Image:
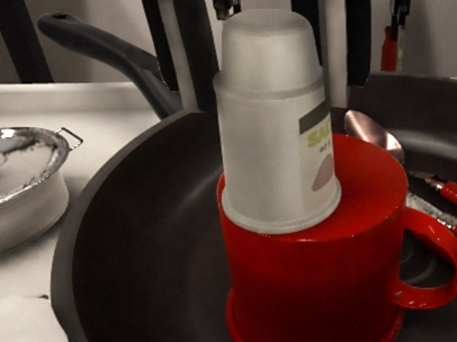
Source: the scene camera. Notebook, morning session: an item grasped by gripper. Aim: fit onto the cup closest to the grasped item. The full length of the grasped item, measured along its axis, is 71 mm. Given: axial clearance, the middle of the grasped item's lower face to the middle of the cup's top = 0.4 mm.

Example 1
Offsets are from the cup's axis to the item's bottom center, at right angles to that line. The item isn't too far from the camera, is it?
No, it isn't.
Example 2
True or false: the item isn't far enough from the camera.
True
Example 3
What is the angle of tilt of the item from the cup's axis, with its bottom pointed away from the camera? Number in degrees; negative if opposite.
+1
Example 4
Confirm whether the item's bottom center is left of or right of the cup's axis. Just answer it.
Left
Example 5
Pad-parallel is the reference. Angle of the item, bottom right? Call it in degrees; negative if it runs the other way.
-3
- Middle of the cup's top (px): (315, 176)
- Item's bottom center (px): (283, 195)
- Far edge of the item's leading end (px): (282, 163)
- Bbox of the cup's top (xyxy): [216, 132, 408, 242]
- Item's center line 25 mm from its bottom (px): (278, 141)
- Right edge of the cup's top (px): (406, 170)
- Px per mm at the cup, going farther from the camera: 1.3
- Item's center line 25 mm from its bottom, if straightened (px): (278, 141)
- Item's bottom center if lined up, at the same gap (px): (315, 176)
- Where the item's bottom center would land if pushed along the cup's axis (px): (283, 195)
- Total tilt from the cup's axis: 1 degree
